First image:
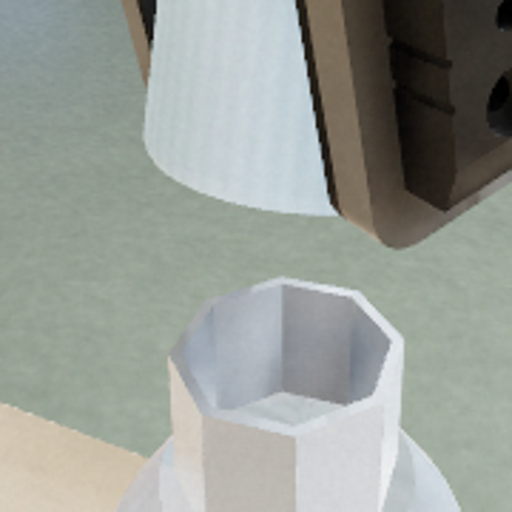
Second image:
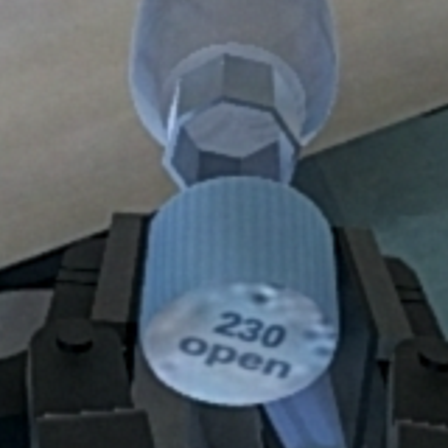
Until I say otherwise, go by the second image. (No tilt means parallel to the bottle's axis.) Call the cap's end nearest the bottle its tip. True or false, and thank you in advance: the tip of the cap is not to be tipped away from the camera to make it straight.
False

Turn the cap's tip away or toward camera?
away

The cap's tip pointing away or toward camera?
toward

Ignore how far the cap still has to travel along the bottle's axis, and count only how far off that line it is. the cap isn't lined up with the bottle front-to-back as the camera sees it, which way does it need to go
forward, toward the camera

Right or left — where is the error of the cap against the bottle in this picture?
Right

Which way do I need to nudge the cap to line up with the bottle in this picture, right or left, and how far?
Left, 2 mm
